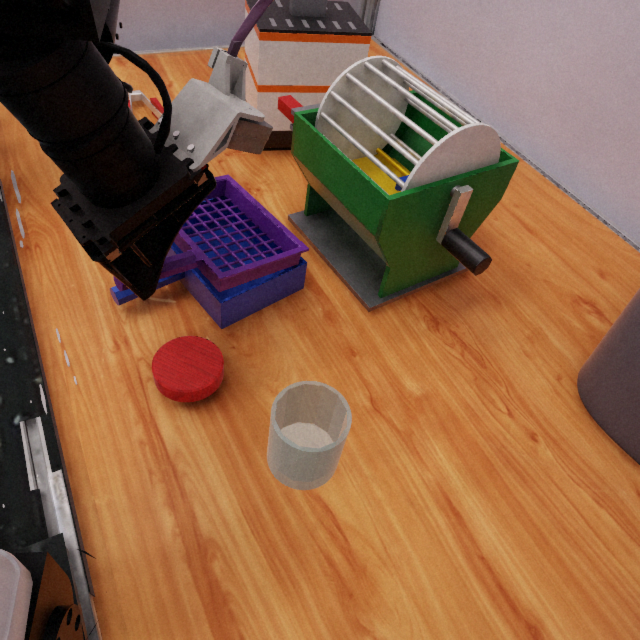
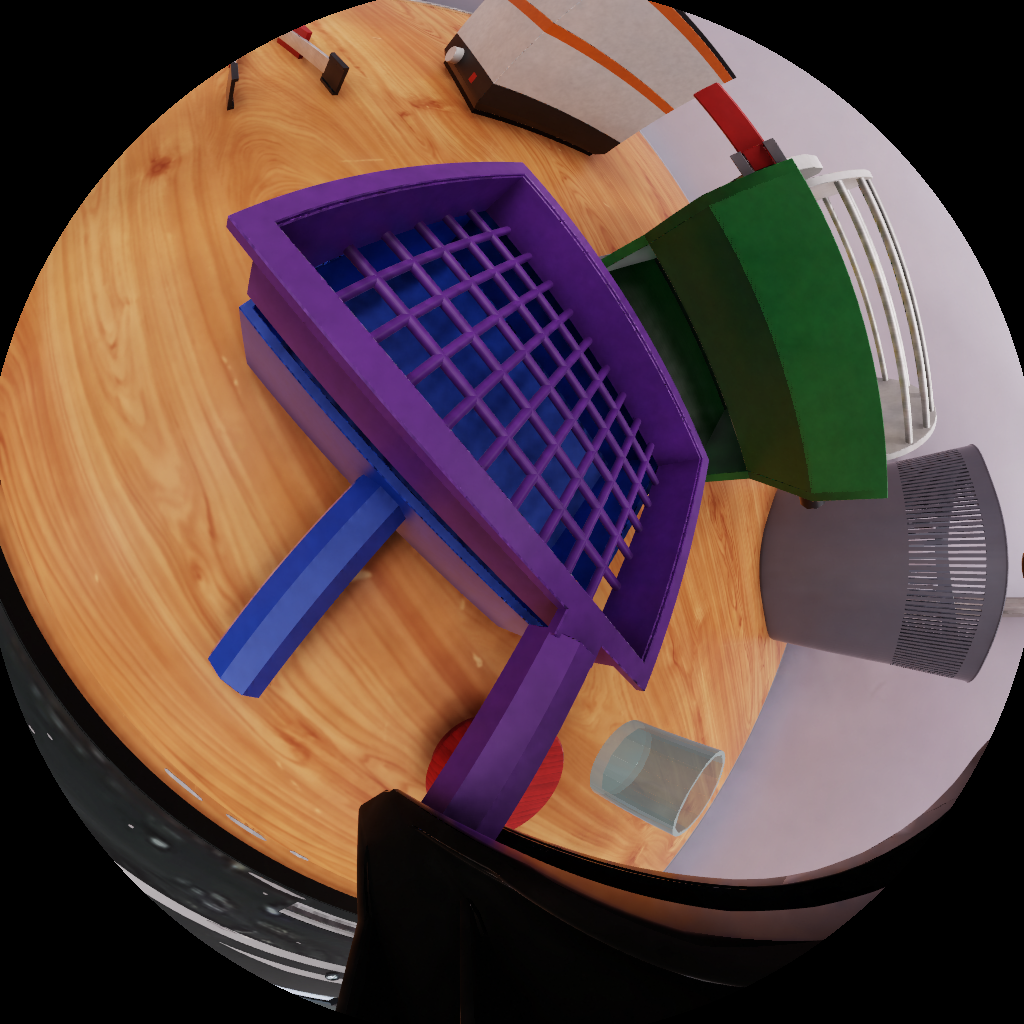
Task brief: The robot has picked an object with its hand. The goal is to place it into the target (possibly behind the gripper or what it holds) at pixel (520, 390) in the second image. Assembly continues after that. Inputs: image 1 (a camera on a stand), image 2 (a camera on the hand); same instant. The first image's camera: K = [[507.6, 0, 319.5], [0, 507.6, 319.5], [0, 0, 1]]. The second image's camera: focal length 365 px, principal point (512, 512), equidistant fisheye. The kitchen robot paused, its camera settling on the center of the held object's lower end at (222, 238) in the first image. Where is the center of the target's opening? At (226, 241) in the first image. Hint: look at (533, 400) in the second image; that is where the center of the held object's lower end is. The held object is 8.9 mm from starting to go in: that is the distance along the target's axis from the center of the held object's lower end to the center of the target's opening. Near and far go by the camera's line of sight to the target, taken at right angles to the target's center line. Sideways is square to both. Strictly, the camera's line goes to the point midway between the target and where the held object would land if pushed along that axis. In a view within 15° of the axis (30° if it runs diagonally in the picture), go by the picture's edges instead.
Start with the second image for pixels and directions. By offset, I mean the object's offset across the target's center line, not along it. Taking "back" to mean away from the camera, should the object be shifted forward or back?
back
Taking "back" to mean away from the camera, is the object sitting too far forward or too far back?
too far forward
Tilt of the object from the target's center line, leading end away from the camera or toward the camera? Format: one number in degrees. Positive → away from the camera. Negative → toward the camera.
-8
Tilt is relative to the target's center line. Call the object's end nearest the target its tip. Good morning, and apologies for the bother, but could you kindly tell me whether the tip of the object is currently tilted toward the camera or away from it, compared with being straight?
Toward
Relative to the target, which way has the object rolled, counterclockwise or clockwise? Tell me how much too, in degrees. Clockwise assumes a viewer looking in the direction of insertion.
0°
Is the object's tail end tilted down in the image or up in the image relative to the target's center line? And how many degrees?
Up, 1°
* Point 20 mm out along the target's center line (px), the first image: (225, 225)
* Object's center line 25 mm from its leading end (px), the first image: (225, 217)
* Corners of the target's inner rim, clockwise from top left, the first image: (149, 220), (229, 192), (304, 261), (221, 300)
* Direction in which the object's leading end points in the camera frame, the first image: [-0.24, 0.69, 0.68]
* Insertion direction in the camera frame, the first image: [-0.12, 0.65, 0.75]
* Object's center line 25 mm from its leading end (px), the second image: (601, 370)
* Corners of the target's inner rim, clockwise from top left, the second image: (251, 307), (486, 200), (663, 456), (557, 640)
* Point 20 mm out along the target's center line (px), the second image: (562, 371)
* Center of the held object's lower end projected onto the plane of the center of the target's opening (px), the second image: (515, 407)
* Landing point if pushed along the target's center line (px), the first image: (222, 244)
